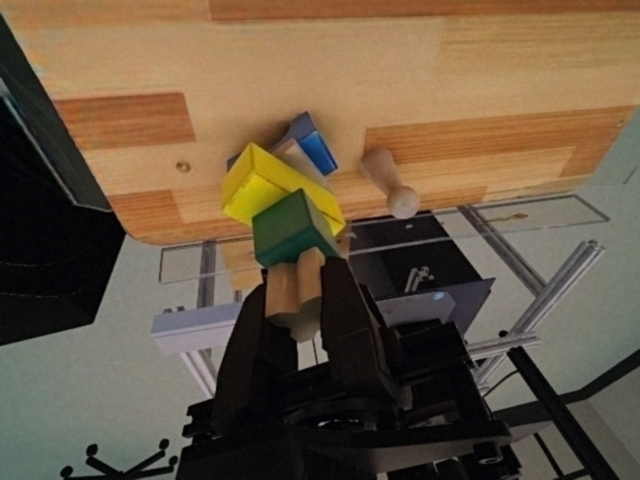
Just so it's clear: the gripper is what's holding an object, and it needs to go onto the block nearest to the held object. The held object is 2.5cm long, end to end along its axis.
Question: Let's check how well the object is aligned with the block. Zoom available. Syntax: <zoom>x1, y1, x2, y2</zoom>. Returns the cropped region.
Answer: <zoom>210, 180, 410, 380</zoom>
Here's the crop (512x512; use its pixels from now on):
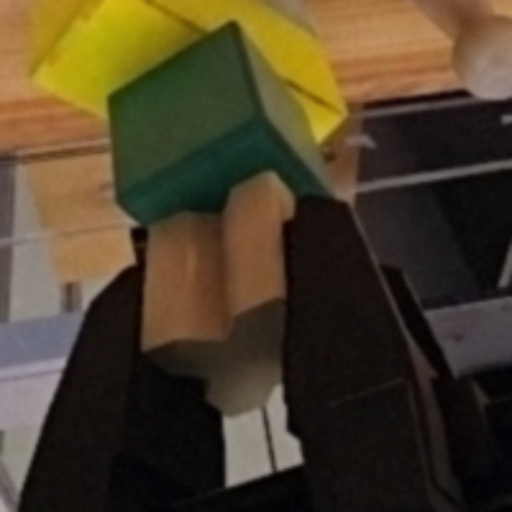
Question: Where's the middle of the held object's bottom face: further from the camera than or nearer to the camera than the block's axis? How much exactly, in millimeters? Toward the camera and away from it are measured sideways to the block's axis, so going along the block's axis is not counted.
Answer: further, 4 mm
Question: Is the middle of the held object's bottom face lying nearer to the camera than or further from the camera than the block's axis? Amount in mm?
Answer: further, 4 mm
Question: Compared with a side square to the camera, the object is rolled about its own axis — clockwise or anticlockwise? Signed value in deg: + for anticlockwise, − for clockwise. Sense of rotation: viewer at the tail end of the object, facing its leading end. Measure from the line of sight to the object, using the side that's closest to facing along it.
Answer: +31
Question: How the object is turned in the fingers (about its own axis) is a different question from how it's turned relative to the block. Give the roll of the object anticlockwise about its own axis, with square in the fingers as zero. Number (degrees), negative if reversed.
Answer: 0
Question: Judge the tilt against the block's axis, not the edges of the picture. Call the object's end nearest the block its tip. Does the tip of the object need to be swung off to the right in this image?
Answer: No.
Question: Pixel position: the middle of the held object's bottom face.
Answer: (246, 237)
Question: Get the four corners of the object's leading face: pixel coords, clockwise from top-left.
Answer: (145, 225), (271, 167), (342, 249), (226, 297)
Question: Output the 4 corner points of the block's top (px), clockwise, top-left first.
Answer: (111, 205), (265, 117), (344, 212), (207, 285)
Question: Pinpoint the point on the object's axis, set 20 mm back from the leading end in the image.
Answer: (251, 336)
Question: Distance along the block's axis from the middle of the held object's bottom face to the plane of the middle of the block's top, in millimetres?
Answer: 3 mm
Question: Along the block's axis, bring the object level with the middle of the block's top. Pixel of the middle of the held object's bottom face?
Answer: (243, 223)
